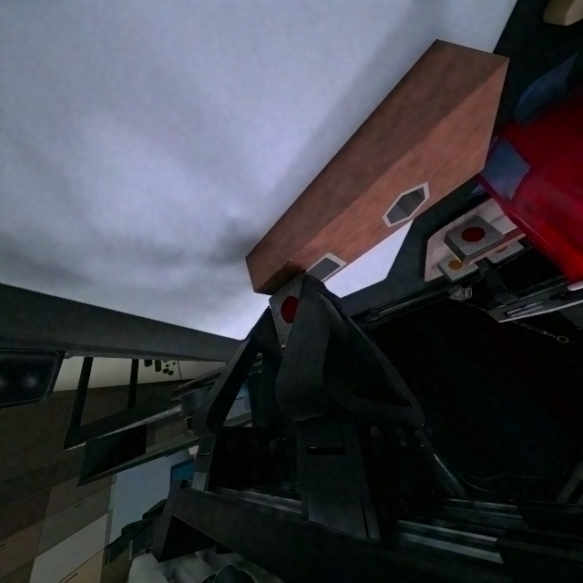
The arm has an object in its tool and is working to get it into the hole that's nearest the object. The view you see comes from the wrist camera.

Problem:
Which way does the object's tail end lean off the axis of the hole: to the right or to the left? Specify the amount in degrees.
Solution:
0 degrees

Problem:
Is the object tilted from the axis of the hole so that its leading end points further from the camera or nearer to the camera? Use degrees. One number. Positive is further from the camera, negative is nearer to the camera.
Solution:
-2
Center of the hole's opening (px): (313, 277)
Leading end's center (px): (292, 288)
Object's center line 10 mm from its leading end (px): (296, 299)
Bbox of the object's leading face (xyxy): [267, 271, 317, 300]
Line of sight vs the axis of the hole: 62 degrees
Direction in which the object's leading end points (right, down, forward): [-0.33, -0.84, 0.42]
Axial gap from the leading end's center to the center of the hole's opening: 2.2 mm
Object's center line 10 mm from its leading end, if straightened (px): (296, 299)
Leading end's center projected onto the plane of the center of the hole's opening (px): (291, 285)
